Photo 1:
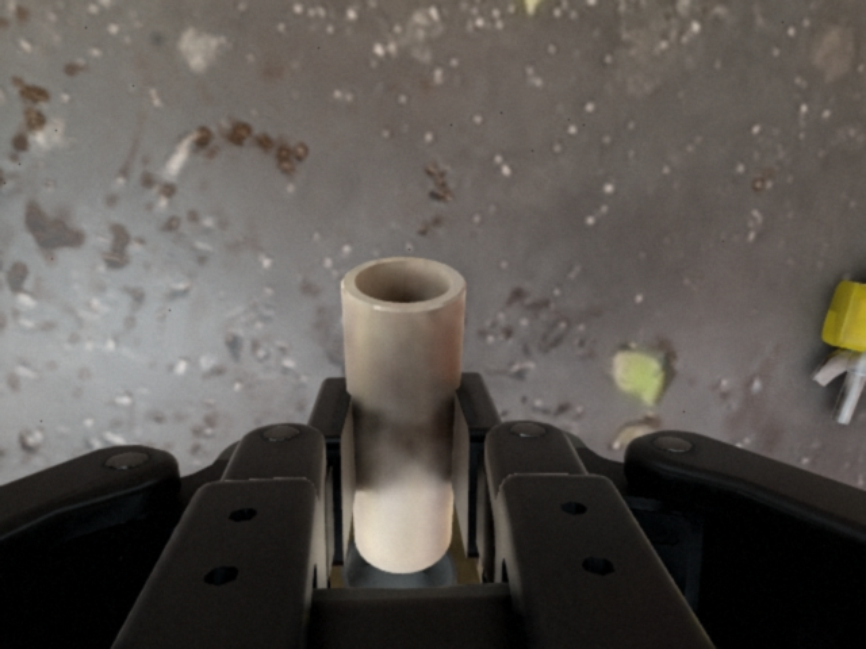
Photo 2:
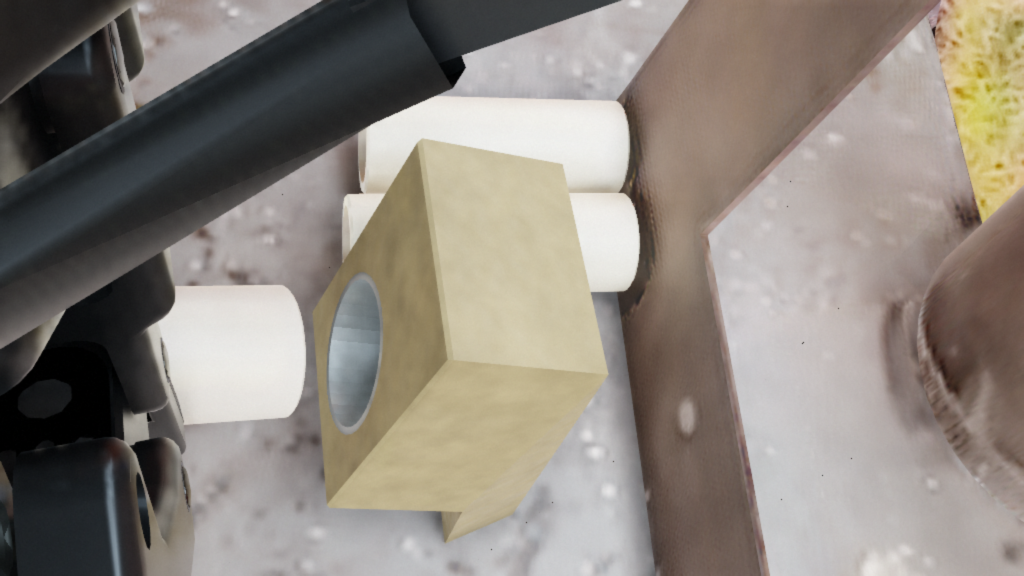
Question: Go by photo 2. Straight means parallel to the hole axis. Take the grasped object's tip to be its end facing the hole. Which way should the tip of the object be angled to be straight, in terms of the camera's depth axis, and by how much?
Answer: Toward the camera, 3°

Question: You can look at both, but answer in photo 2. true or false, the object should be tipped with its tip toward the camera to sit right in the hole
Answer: true

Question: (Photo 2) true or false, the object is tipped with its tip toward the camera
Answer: false

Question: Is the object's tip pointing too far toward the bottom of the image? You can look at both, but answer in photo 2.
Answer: No

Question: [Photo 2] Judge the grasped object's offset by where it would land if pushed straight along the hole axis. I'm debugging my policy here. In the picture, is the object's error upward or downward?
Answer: Downward

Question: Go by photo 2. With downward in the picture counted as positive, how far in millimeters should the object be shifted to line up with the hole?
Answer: -0.8 mm
